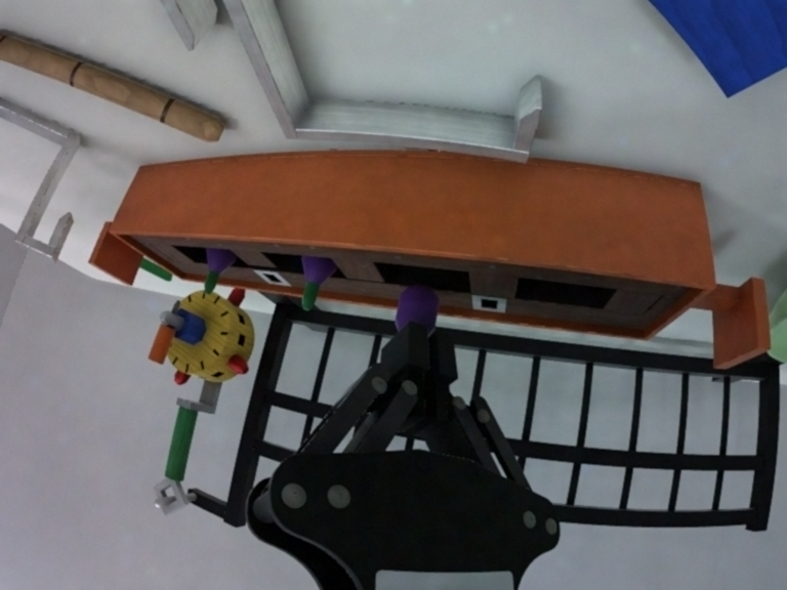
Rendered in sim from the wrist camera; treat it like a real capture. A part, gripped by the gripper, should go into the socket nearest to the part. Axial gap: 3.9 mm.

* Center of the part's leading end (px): [421, 291]
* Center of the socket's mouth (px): [422, 278]
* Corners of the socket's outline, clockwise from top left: [369, 261], [469, 271], [471, 294], [383, 284]
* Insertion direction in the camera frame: [0.20, -0.93, 0.32]
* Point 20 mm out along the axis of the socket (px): [412, 328]
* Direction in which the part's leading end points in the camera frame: [0.20, -0.88, 0.43]
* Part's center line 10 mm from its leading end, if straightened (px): [416, 315]
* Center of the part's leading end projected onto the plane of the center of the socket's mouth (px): [423, 281]

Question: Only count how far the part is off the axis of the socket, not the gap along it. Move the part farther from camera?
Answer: No

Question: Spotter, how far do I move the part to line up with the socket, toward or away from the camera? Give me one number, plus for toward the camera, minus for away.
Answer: +3.1 mm

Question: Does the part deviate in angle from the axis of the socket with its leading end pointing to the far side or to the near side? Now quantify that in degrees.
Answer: 7° to the far side
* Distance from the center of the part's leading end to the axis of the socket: 0.31 cm
